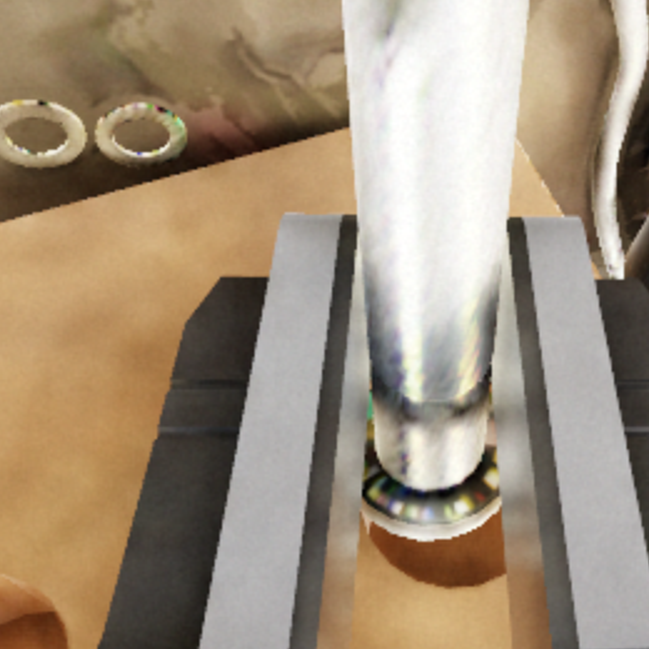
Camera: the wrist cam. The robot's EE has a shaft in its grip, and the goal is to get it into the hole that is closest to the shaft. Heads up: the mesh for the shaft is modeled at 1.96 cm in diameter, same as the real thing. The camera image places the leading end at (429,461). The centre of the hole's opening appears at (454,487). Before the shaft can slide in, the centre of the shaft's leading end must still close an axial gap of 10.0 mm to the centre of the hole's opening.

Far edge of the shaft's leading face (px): (432,389)
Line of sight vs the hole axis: 20 degrees
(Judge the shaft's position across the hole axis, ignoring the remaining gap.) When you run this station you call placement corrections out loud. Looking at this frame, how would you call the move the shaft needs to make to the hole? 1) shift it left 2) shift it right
2
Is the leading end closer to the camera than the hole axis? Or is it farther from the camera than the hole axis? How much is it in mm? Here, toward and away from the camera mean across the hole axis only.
0.6 mm closer
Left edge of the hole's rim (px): (358,485)
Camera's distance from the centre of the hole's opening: 10.9 cm
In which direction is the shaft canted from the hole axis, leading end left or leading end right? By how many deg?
0 degrees
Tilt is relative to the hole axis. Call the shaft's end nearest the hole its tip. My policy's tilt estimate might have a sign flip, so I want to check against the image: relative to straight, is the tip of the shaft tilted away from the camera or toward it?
The tip is tilted toward the camera.
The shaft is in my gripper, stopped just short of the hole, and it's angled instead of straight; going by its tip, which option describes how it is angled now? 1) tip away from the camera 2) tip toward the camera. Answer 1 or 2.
2
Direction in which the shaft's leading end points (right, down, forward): [-0.04, 0.70, 0.71]
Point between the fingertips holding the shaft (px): (432,337)
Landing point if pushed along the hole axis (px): (429,491)
